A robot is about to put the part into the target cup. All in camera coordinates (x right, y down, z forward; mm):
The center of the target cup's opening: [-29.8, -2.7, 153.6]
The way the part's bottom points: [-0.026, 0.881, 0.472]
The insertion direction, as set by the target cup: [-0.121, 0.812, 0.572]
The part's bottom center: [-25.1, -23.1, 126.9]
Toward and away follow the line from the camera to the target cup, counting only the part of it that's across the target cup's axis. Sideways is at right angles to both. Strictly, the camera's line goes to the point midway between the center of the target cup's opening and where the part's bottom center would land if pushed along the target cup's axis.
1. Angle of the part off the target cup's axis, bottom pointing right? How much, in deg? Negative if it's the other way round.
4
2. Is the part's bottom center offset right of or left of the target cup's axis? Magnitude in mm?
left, 0.7 mm
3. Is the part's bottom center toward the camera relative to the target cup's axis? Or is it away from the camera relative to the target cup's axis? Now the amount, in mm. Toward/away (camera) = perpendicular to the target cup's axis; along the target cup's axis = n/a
toward, 10.0 mm
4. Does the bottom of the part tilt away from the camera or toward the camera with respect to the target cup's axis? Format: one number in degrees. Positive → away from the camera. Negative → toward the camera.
-8
